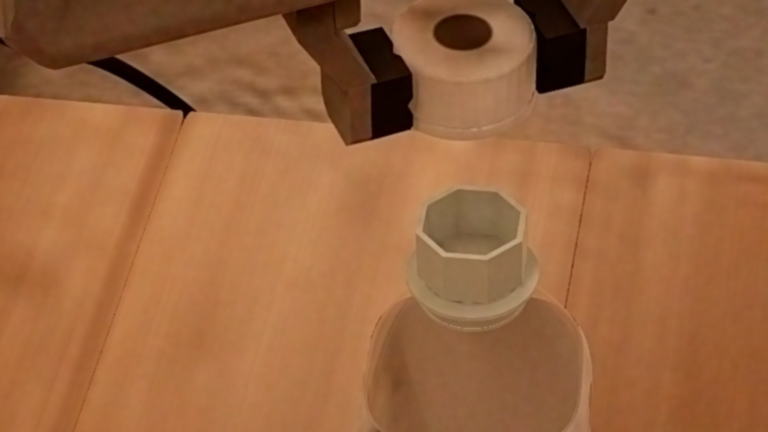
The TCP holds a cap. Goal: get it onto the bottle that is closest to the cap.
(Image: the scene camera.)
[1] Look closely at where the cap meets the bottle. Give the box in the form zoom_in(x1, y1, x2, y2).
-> zoom_in(200, 0, 580, 380)
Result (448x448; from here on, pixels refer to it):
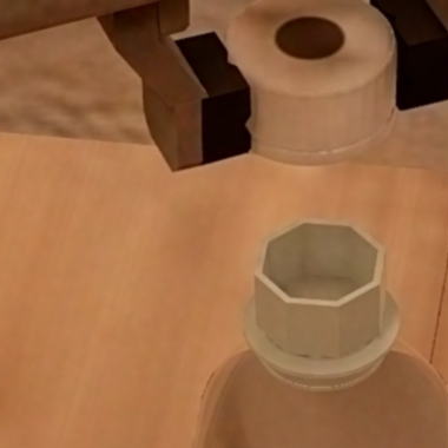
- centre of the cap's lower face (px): (309, 112)
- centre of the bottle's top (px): (319, 260)
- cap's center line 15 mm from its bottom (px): (309, 48)
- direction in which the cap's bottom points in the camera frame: [0.02, 0.74, 0.67]
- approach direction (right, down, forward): [0.04, 0.74, 0.68]
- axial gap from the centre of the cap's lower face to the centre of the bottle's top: 38 mm
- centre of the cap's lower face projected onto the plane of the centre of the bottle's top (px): (313, 263)
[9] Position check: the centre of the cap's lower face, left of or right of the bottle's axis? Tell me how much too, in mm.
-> left, 1 mm
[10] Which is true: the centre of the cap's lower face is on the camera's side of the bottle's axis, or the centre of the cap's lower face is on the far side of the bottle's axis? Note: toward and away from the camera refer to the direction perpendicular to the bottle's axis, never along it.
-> camera's side
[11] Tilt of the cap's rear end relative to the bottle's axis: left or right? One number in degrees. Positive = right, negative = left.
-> +1
